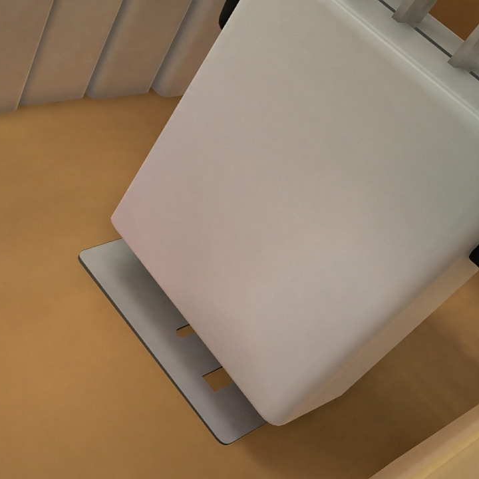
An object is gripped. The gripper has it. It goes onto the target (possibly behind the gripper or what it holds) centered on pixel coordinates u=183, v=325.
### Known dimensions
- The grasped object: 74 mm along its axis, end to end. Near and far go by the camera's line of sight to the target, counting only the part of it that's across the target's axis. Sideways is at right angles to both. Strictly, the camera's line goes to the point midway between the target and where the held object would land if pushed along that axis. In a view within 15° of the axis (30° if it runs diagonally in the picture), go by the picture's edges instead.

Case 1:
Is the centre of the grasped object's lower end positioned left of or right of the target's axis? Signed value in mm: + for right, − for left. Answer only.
3.7
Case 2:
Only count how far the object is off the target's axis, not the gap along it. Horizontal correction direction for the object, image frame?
left
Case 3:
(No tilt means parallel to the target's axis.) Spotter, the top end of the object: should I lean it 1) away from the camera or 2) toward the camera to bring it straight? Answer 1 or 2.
2
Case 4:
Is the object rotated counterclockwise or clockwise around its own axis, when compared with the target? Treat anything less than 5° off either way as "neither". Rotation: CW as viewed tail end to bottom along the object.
neither
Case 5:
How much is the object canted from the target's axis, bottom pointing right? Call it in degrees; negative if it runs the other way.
-2
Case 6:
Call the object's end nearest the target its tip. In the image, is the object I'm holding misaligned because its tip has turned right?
No
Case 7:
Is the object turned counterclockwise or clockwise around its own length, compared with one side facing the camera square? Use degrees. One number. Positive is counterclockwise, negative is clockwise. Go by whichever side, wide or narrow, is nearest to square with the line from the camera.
-21
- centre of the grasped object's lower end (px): (223, 301)
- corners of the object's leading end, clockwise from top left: (104, 216), (186, 201), (350, 391), (271, 431)
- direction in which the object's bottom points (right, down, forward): [-0.37, 0.68, 0.64]
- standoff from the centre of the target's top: 11.0 mm
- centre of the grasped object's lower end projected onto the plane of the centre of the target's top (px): (200, 332)
